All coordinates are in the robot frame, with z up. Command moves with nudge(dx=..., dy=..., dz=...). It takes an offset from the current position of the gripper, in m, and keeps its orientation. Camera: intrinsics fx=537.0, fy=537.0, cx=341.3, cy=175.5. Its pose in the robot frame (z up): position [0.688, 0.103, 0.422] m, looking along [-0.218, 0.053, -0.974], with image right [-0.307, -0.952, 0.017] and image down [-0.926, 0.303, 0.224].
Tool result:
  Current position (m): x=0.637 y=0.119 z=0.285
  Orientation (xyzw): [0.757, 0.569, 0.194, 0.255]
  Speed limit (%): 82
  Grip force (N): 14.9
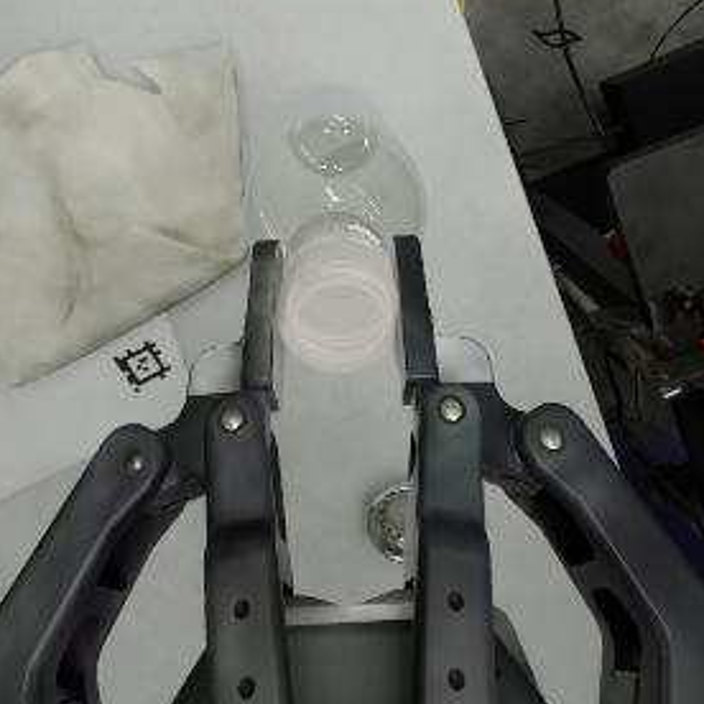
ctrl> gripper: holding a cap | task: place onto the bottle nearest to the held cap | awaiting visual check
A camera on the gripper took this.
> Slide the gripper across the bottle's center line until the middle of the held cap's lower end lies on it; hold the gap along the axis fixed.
nudge(dx=0.000, dy=0.000, dz=0.000)
